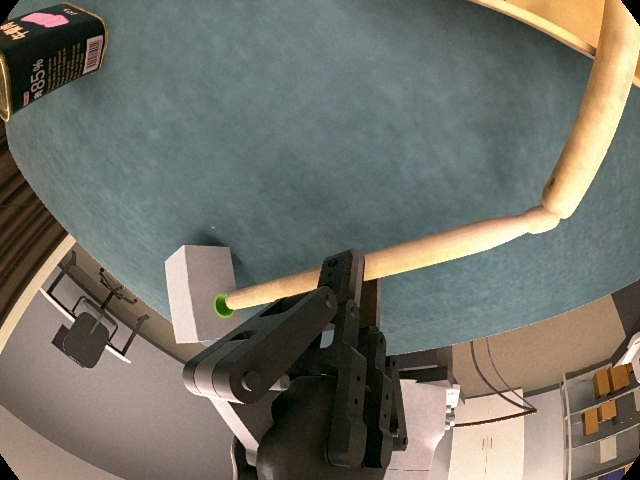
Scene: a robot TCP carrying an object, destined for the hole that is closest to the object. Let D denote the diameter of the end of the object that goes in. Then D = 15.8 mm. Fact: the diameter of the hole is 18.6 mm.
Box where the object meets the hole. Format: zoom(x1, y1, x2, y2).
zoom(180, 280, 280, 380)
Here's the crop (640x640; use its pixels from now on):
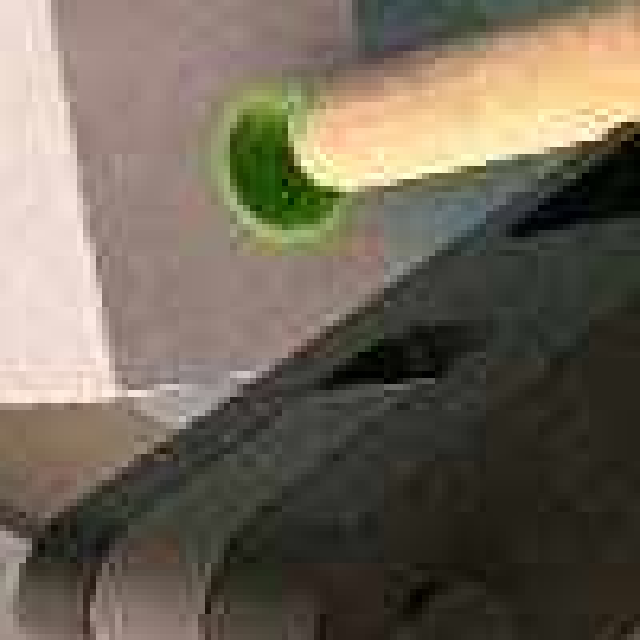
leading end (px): x=325, y=135
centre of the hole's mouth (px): x=286, y=162
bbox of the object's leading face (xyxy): [283, 85, 365, 186]
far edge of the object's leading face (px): x=363, y=124
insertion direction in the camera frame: [-0.75, 0.33, 0.57]
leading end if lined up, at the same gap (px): x=295, y=160
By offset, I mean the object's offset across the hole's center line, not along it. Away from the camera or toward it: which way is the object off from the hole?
away
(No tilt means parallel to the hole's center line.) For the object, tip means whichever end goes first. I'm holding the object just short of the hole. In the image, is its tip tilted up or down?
Up
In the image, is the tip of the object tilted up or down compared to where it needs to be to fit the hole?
up
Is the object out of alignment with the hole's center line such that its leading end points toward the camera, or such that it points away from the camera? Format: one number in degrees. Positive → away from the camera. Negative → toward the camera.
-4
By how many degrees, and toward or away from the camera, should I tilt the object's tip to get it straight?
4 degrees, away from the camera.
